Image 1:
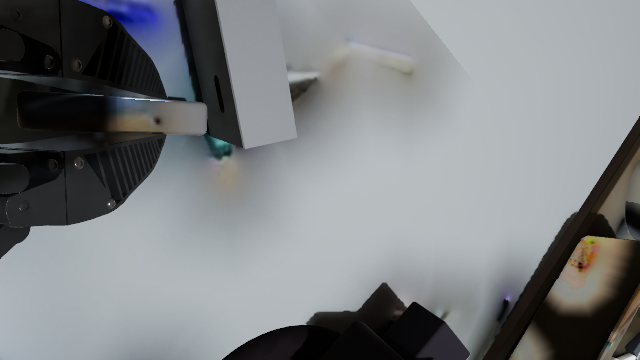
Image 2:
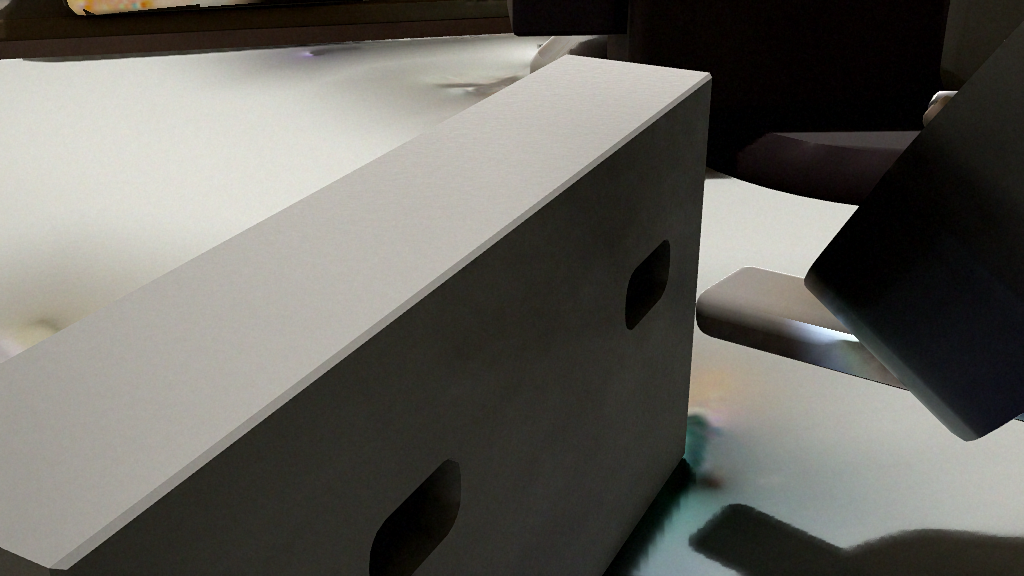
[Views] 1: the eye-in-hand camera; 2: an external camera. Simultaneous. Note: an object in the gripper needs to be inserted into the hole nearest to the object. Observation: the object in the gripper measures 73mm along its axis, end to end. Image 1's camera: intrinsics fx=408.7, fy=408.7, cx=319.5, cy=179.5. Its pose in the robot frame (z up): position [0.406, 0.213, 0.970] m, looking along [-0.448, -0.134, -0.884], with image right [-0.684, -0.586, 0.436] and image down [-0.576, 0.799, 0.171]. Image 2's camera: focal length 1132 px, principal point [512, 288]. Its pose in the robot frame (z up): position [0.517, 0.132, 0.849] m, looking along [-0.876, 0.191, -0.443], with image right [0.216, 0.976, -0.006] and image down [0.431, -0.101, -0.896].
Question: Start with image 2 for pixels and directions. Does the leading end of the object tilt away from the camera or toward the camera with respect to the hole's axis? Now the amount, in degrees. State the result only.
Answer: Away, 14°

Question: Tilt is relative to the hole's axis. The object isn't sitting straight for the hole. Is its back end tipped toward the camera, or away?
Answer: Toward

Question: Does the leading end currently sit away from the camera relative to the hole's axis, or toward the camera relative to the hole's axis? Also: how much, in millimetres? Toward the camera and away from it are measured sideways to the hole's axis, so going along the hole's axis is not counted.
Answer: Away, 11.6 mm

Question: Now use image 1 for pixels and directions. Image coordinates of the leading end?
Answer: [206, 119]

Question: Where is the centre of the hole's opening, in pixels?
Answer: [219, 94]

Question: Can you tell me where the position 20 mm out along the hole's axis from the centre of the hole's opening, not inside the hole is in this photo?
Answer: [174, 101]

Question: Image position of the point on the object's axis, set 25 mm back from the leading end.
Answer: [150, 116]

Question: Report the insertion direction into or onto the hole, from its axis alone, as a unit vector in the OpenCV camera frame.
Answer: [0.89, -0.23, 0.39]

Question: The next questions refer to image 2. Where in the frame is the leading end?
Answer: [715, 296]

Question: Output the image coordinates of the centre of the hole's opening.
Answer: [648, 284]

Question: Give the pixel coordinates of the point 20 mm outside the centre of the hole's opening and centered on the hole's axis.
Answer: [782, 313]

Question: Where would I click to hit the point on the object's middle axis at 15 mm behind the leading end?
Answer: [805, 318]

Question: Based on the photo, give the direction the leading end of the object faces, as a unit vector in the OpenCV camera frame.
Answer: [-0.75, -0.21, 0.63]

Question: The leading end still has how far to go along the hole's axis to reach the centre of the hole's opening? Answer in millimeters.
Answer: 7.1 mm

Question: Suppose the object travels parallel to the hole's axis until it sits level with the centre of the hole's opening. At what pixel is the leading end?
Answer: [671, 287]

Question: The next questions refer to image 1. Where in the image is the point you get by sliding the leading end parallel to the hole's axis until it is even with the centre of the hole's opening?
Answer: [221, 116]

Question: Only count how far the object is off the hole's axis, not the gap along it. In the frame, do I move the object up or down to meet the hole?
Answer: up
